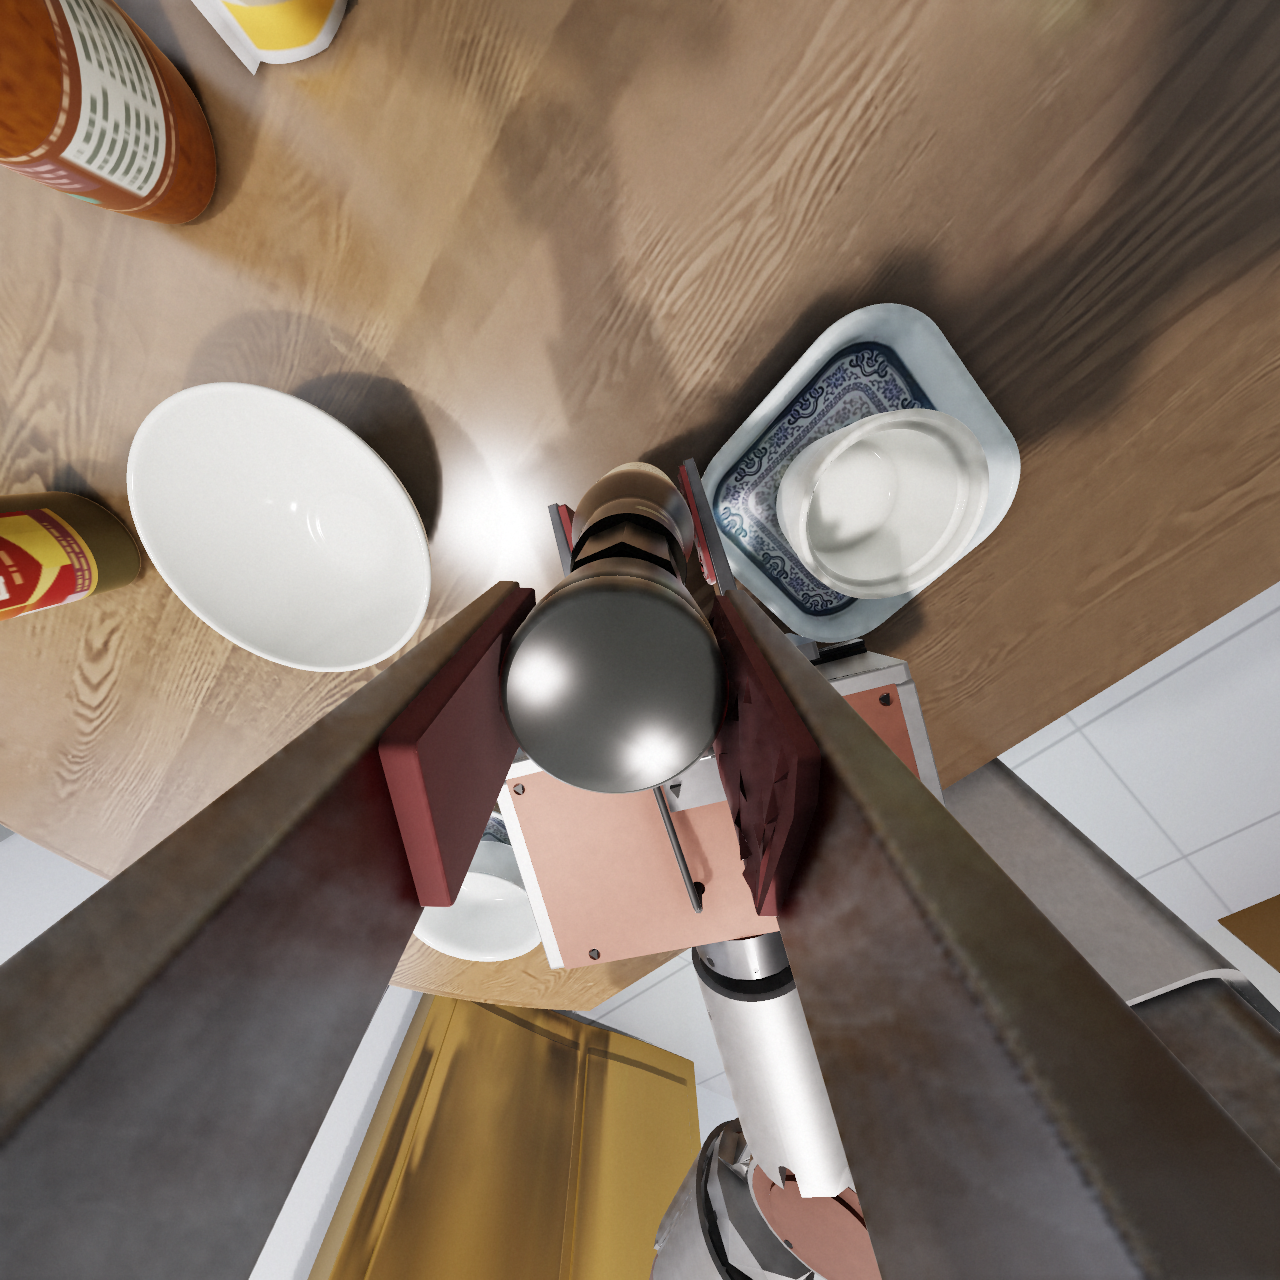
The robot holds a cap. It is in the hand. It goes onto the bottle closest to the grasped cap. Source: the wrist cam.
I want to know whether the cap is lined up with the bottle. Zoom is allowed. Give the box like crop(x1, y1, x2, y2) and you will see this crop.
crop(480, 440, 850, 810)
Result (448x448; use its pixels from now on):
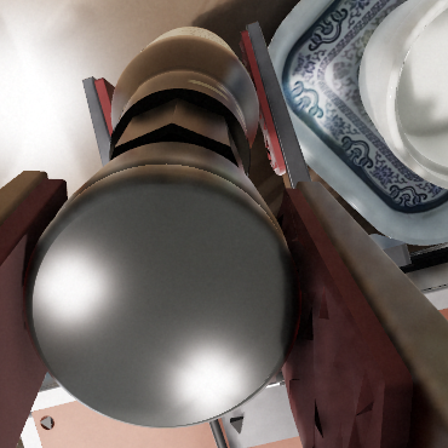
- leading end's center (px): (171,242)
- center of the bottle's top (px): (174,201)
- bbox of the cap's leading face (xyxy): [71, 141, 270, 332]
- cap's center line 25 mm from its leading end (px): (162,309)
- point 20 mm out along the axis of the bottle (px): (167,254)
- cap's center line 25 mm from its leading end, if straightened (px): (160,336)
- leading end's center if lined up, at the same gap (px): (172,216)
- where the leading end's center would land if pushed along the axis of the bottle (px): (173,225)
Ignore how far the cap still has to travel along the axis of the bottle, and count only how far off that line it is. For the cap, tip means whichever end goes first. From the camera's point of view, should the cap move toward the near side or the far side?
Toward the near side.
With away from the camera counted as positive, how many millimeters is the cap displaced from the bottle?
4.3 mm
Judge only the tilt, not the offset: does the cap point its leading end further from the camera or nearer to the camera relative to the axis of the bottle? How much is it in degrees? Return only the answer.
further, 8 deg
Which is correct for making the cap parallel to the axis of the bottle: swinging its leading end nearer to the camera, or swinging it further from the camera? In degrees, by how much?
nearer, 8 deg
